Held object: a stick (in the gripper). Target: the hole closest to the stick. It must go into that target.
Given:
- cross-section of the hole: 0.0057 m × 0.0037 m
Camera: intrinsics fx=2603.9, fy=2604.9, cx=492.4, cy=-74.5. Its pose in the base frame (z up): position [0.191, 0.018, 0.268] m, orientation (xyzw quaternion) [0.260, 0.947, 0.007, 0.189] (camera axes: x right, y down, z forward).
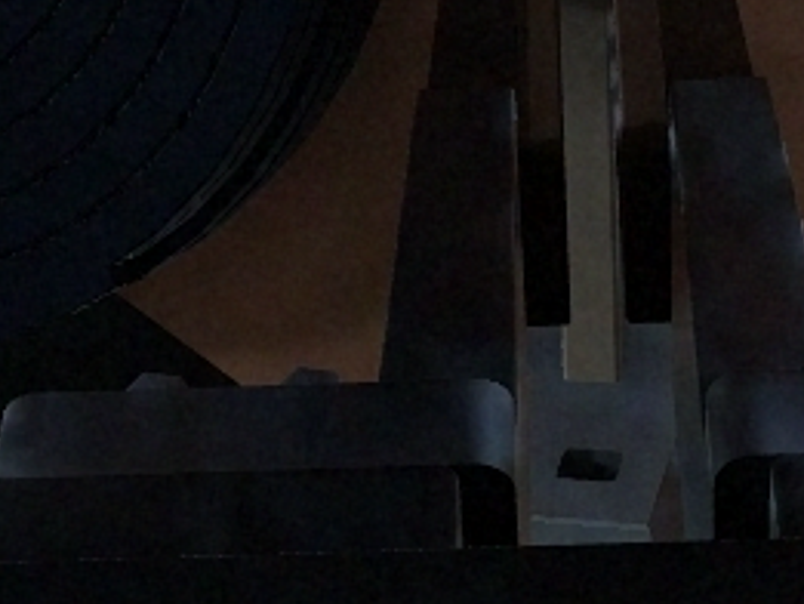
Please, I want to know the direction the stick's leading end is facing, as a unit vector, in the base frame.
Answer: [0.57, 0.75, -0.35]
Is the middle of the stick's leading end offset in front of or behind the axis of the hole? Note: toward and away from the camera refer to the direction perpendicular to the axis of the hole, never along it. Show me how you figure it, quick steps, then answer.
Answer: Leading end at (593, 371), hole at (590, 464)
Gap along the axis ≈ 9.0 mm
Pushed straight in, it lands at (611, 444)
Its miss has a component of 14.2 px away from the viewer
Scale that way ≈ 7.86 px/mm
Offset = 14.2 / 7.86 = 1.8 mm
Final answer: behind
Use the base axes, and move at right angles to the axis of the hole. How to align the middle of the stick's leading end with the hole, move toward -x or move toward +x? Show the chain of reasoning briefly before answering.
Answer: Move to the right ≈ -2.4 mm, along [-0.89, 0.26, -0.38]
Move away from the viewer ≈ -1.8 mm, along [0.17, -0.58, -0.79]
x: -2.4 × -0.89 + -1.8 × 0.17 = 1.8 mm
Final answer: +x
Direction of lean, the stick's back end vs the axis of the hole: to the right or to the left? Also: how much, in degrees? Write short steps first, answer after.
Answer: Leading end at (593, 371)
30 mm back along its center line: (583, 78)
If it were straight, that would be at (524, 103)
The difference has a component of 63.6 px to the right
At about 12.13 px/mm, that's 63.6 / 12.13 = 5.2 mm
Its back end leans asin(5.2 / 30) = 10° that way, so its leading end points to the left
Final answer: right, 10 degrees
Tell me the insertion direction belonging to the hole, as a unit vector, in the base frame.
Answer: [0.43, 0.77, -0.47]
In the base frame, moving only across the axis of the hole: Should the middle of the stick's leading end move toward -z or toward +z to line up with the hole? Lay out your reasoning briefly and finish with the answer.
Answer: Move to the right ≈ -2.4 mm, along [-0.89, 0.26, -0.38]
Move away from the viewer ≈ -1.8 mm, along [0.17, -0.58, -0.79]
z: -2.4 × -0.38 + -1.8 × -0.79 = 2.3 mm
Final answer: +z
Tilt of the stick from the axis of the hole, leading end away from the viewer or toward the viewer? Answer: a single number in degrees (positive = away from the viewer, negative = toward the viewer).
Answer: -4
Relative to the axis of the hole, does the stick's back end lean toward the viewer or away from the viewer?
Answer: away
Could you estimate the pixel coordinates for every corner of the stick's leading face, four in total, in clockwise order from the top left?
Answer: (567, 359), (623, 362), (619, 383), (563, 380)
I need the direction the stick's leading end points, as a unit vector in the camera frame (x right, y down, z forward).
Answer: [0.04, 0.89, 0.46]
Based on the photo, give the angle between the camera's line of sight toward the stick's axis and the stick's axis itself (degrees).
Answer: 53 degrees
